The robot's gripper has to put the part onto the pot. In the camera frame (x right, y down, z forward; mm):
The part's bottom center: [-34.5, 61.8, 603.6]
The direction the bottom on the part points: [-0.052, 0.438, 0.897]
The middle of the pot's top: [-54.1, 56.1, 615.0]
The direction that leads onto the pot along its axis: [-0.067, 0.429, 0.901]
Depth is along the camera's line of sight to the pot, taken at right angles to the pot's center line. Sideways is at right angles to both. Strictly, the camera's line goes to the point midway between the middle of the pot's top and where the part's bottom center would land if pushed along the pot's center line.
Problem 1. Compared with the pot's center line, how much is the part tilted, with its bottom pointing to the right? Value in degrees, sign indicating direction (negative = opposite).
1

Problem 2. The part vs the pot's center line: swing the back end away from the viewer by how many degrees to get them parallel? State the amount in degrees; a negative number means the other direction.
-1

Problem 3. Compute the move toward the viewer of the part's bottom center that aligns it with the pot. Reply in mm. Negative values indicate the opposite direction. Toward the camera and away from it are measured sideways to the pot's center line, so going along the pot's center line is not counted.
-10.6

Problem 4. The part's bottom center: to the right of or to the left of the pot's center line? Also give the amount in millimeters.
18.8 mm right
